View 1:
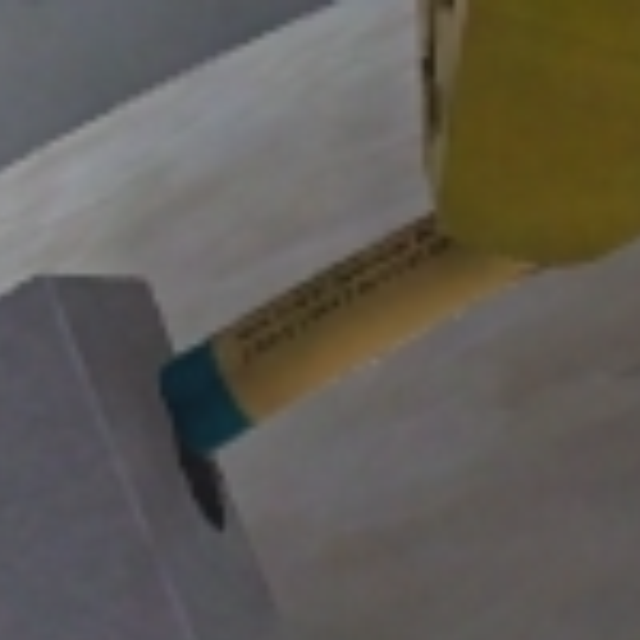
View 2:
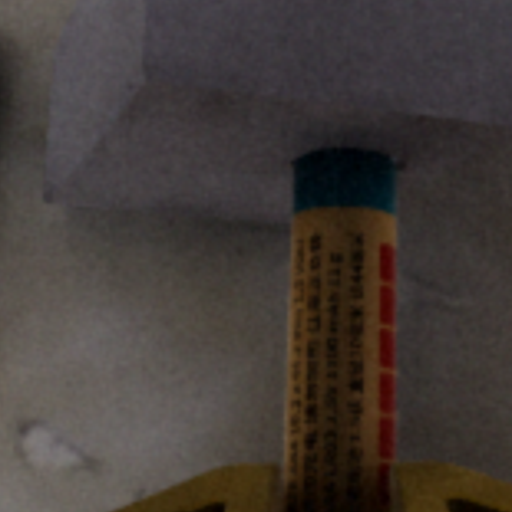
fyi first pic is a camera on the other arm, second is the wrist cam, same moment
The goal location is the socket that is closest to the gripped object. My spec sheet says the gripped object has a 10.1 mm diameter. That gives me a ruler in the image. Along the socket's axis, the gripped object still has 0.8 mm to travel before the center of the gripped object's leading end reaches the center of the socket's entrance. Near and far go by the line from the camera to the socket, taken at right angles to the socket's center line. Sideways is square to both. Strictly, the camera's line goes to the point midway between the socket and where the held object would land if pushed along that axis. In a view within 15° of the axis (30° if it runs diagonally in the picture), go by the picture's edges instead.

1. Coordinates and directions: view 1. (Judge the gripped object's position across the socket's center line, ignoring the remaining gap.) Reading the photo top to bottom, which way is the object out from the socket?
Toward the top
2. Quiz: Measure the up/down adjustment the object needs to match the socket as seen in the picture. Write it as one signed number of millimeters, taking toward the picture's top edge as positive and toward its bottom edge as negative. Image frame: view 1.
-6.2 mm
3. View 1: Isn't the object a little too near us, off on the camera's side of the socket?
Yes
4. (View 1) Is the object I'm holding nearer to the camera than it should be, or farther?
It's nearer than it should be.
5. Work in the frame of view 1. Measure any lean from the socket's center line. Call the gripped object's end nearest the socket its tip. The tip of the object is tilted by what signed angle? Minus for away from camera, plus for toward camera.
-2°
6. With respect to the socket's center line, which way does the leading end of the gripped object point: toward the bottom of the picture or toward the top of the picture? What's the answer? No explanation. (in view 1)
Down
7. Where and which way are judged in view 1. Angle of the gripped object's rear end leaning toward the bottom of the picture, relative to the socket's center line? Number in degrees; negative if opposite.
-5
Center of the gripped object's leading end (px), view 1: (178, 415)
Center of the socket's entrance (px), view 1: (199, 475)
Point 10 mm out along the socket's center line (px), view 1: (295, 427)
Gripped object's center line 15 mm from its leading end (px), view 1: (321, 330)
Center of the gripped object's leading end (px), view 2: (345, 158)
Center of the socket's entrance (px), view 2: (348, 164)
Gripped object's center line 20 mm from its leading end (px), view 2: (342, 364)
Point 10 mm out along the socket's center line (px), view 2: (347, 260)
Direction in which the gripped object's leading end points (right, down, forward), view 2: [0.02, -0.95, 0.30]
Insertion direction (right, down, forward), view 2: [0.02, -0.98, 0.22]
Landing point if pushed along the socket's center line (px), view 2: (345, 149)
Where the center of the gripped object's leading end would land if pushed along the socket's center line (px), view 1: (169, 419)
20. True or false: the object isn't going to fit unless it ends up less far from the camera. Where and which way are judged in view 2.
False
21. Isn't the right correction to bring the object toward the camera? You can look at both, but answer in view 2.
No
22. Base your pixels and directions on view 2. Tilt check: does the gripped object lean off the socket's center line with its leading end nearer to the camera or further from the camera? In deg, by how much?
5° further
